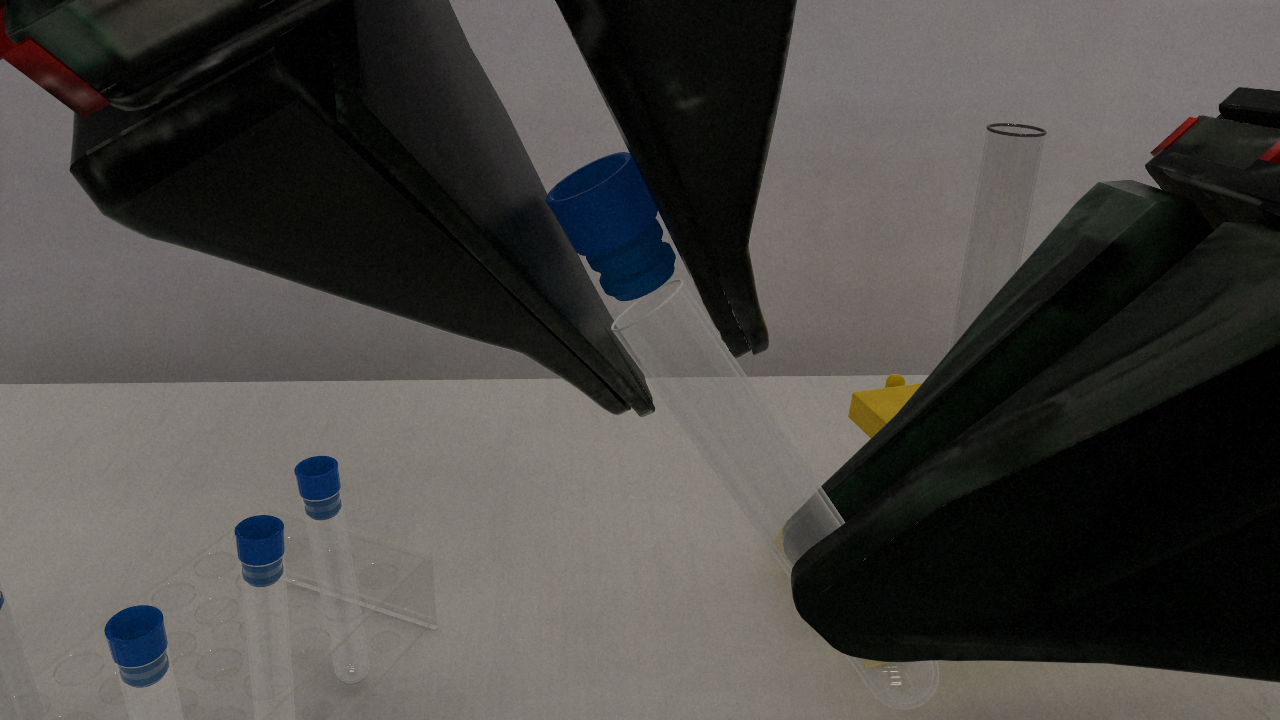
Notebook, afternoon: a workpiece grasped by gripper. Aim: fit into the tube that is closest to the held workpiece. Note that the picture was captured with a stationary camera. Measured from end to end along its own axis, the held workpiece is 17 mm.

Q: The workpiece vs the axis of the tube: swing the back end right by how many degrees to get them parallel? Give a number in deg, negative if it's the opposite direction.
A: -6

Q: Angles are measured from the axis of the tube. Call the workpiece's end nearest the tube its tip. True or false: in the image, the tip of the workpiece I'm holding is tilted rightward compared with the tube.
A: False

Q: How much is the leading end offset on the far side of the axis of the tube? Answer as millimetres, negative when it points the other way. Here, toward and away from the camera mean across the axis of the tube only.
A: -0.3

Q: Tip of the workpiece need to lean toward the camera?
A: Yes
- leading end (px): (644, 281)
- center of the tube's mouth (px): (646, 304)
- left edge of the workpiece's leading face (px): (610, 301)
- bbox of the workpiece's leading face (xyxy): [609, 259, 680, 305]
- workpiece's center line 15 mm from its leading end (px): (594, 188)
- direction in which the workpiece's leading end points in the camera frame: [0.44, 0.79, 0.42]
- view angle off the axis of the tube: 78 degrees
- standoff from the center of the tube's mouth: 2.8 mm
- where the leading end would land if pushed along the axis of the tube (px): (655, 298)
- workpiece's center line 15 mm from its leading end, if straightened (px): (582, 191)
